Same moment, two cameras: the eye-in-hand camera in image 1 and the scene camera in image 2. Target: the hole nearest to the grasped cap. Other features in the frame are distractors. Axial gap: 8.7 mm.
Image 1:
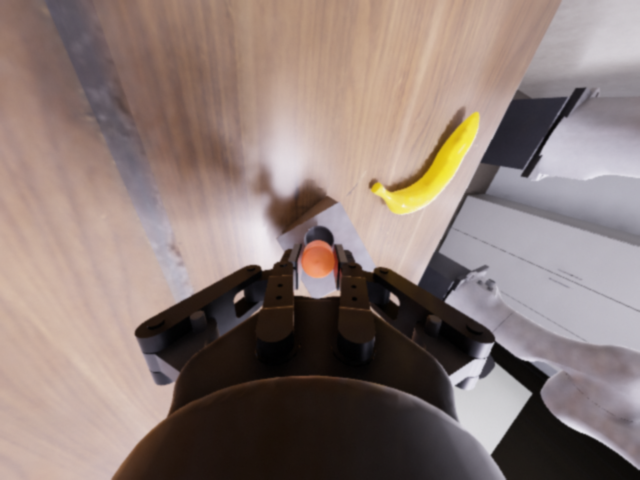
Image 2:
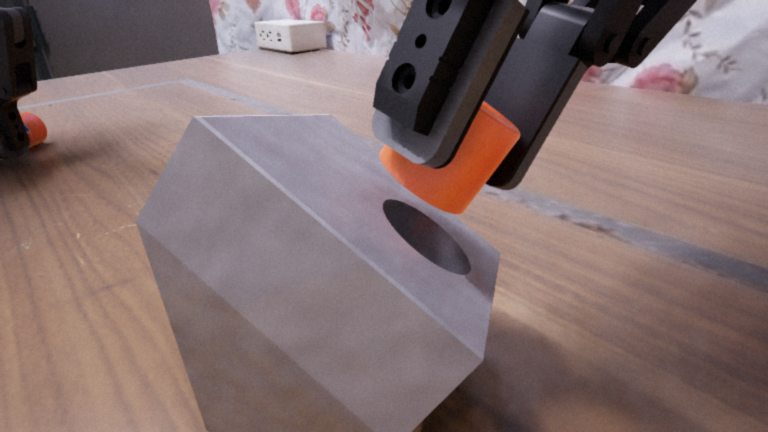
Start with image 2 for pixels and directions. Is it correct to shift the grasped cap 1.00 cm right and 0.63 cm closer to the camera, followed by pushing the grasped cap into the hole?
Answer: No. Tilt the grasped cap's back end 2° right and 3° farther from the camera, pivoting on its leading end. Then make that move, and guide it straight in.
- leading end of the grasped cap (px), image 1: (318,254)
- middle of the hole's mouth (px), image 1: (318,240)
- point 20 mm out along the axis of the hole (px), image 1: (317,244)
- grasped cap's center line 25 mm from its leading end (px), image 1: (317,262)
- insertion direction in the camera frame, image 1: [0.06, -0.15, 0.99]
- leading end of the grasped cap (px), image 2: (422,181)
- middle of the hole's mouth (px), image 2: (427,235)
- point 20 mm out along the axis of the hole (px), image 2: (477,175)
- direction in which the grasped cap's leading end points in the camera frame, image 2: [-0.54, 0.76, 0.37]
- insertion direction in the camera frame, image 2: [-0.58, 0.74, 0.33]
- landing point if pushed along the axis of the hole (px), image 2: (402,206)
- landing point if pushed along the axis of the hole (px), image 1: (318,252)
